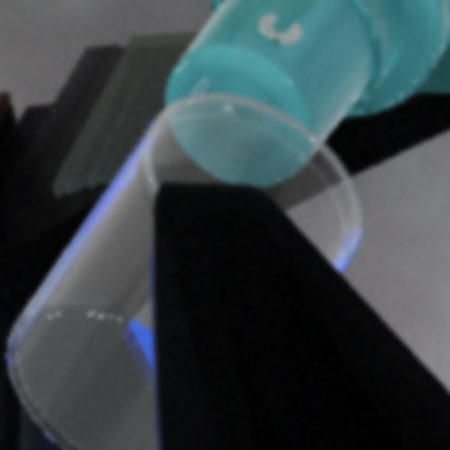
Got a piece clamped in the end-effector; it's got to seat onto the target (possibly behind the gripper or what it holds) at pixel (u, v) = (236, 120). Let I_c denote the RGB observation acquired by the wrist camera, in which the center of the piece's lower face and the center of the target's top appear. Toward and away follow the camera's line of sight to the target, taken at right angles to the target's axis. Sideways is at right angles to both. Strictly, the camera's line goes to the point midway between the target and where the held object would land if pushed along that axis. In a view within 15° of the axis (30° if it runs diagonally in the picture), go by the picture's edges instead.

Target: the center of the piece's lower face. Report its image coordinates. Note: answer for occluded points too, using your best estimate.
[250, 188]

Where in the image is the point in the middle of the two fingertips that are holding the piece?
[145, 252]

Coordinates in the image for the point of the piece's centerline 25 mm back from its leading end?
[115, 406]

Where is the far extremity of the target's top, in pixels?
[199, 171]

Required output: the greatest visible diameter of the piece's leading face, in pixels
238 px

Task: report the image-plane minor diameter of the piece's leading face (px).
157 px

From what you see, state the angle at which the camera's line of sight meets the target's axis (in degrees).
39°

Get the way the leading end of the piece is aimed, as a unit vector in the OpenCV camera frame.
[0.41, -0.49, 0.77]

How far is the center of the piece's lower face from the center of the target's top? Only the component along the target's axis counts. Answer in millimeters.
4.4 mm

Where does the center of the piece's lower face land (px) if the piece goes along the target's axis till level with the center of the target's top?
[269, 161]

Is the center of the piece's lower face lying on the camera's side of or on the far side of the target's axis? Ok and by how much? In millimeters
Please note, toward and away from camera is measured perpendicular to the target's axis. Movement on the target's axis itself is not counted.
Far side, 1.6 mm

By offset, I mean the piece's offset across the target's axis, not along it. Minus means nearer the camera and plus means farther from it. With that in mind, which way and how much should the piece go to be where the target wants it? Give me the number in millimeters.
-1.6 mm

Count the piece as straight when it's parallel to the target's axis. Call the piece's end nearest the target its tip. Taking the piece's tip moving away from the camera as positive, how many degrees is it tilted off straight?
-8°
